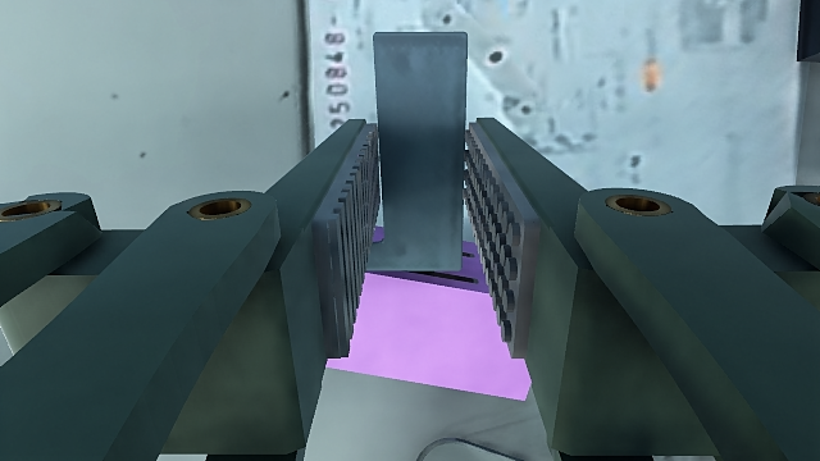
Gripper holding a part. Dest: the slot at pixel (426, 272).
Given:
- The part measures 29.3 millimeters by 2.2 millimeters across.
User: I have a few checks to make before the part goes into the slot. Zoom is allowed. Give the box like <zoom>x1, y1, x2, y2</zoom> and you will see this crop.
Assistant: <zoom>220, 0, 620, 400</zoom>
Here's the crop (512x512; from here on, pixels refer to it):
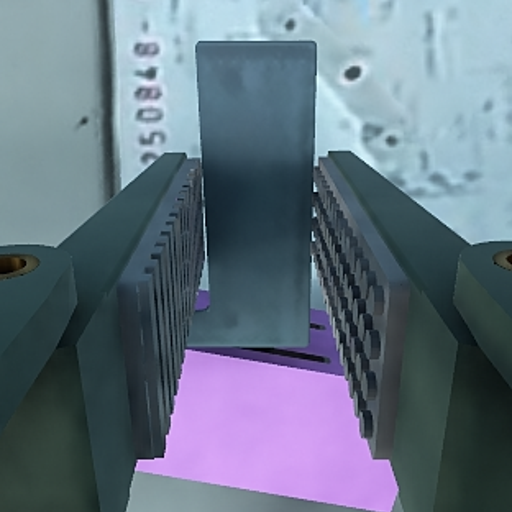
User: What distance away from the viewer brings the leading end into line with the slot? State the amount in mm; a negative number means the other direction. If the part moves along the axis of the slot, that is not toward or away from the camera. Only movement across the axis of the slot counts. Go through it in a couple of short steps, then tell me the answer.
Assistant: Leading end at (246, 346), slot at (264, 349)
Gap along the axis ≈ 4.1 mm
Pushed straight in, it lands at (243, 362)
Its miss has a component of 16.2 px toward the viewer
Scale that way ≈ 2.06 px/mm
Offset = 16.2 / 2.06 = 7.9 mm
Answer: 7.9
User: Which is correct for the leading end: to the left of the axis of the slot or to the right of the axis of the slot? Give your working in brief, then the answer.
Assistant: Leading end at (246, 346), slot at (264, 349)
Gap along the axis ≈ 4.1 mm
Pushed straight in, it lands at (243, 362)
Its miss has a component of 17.7 px to the left
Scale that way ≈ 4.17 px/mm
Offset = 17.7 / 4.17 = 4.2 mm
Answer: left
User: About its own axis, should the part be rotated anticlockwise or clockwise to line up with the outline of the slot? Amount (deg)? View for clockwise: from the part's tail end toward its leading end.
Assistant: clockwise, 3°
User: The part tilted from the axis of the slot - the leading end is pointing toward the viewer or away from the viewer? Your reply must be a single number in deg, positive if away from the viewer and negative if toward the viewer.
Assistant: 0
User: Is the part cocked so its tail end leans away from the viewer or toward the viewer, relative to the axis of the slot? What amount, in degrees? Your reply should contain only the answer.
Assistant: 0°
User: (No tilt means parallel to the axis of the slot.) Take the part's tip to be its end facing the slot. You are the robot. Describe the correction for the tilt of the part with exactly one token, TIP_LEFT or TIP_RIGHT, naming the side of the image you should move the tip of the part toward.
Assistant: TIP_LEFT
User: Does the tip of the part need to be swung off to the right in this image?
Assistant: No.
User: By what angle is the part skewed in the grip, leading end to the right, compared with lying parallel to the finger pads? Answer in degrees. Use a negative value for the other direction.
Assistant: -2
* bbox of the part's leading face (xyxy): [185, 343, 307, 350]
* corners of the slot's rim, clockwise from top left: (204, 336), (324, 356), (324, 362), (203, 341)
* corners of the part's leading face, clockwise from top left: (185, 343), (307, 346), (307, 350), (185, 347)
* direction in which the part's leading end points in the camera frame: [-0.02, 0.92, 0.40]
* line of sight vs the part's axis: 62°
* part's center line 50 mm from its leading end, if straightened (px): (287, 126)
